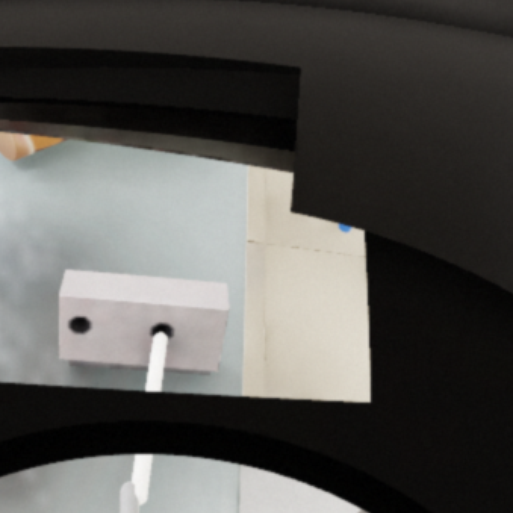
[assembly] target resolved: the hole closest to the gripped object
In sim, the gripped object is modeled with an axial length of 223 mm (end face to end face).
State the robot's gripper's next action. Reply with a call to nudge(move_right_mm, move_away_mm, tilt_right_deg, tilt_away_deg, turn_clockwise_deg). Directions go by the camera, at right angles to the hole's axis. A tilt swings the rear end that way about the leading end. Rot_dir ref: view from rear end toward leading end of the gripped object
nudge(0.6, 0.0, 0, -1, 0)
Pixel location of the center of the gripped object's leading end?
[160, 335]
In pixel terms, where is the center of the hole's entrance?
[162, 331]
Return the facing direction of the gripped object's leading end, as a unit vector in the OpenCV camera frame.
[-0.03, -0.64, 0.77]
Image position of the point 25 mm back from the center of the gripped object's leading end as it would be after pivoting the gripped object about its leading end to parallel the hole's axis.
[159, 372]
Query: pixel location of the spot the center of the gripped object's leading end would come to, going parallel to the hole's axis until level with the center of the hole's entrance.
[160, 331]
